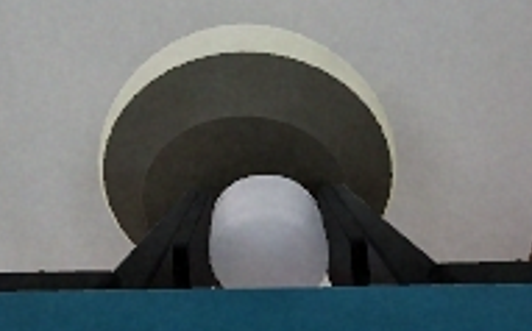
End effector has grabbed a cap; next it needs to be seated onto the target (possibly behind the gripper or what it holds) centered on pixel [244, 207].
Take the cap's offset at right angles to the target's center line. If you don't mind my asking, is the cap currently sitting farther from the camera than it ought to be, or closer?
closer
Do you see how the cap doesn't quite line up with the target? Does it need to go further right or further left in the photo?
It needs to go further left.
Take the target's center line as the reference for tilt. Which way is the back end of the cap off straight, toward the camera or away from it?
Toward the camera, by 5°.
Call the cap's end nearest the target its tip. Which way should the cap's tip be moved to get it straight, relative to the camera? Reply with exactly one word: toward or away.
toward
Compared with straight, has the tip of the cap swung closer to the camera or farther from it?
farther
